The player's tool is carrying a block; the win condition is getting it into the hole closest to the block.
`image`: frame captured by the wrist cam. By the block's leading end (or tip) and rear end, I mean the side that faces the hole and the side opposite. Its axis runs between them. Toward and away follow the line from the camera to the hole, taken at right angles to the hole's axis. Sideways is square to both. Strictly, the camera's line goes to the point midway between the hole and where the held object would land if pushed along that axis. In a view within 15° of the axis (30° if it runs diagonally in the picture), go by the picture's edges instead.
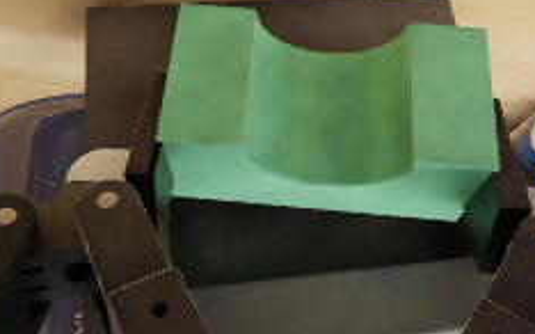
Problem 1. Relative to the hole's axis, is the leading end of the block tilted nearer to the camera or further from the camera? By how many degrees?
further, 2 deg

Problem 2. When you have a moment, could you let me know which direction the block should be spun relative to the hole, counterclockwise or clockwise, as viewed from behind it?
Counterclockwise

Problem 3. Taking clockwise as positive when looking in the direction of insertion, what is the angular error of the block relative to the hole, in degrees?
12°

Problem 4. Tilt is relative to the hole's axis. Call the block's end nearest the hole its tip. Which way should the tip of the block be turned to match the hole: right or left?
Left

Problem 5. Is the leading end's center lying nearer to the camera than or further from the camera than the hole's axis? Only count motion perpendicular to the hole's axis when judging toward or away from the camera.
further

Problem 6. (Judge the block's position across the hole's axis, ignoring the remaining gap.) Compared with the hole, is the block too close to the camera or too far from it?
Too far

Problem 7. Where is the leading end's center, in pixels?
x=316, y=143

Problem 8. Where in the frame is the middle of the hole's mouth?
x=315, y=193

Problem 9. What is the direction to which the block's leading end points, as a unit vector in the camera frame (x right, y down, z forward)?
[-0.03, 0.53, 0.85]

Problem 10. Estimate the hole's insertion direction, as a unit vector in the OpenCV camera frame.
[-0.10, 0.53, 0.84]

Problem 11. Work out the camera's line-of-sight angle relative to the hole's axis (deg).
21 deg

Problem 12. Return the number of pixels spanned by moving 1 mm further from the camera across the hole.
3.6

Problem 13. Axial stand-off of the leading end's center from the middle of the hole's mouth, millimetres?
6 mm

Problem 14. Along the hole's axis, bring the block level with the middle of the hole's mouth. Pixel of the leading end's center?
x=313, y=151

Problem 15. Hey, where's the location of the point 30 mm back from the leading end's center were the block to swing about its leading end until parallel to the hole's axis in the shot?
x=336, y=93
